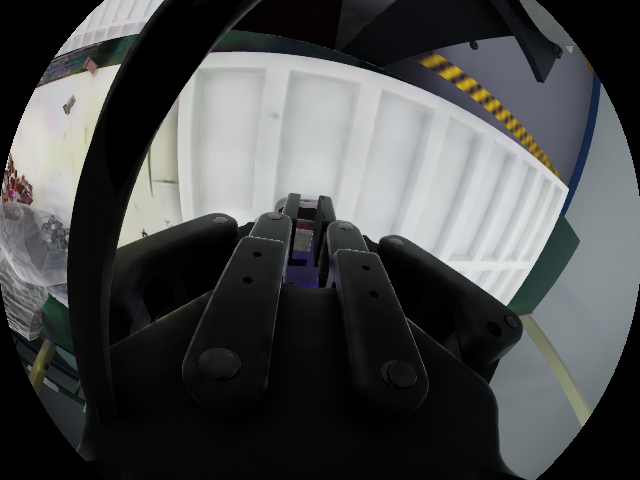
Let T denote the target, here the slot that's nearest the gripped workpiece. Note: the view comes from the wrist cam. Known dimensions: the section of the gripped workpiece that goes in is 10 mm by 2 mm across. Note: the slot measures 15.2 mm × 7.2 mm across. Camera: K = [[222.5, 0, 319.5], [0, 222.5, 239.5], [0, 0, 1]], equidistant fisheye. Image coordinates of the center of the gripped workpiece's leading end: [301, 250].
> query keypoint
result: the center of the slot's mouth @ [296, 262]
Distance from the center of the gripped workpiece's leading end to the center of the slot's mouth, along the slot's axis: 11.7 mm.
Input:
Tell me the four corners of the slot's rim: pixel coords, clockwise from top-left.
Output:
[284, 258], [307, 259], [308, 266], [284, 265]

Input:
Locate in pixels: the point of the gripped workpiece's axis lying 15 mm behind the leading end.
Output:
[304, 228]

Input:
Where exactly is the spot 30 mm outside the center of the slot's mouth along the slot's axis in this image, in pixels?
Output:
[302, 220]

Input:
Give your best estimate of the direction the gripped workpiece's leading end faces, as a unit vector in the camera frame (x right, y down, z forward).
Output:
[-0.19, 0.84, 0.51]

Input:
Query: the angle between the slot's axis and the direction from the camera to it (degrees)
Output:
52

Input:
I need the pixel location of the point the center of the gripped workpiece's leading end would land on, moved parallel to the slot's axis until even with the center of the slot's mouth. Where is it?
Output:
[298, 265]

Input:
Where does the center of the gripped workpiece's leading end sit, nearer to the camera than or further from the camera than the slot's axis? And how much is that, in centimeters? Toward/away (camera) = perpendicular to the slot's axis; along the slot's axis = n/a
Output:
0.25 cm nearer

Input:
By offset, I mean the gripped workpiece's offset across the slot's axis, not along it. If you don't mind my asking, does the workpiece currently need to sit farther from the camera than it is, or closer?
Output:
farther

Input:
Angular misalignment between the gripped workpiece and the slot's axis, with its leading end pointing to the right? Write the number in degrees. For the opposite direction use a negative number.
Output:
-1

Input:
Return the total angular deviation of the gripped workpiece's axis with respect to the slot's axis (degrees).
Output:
1
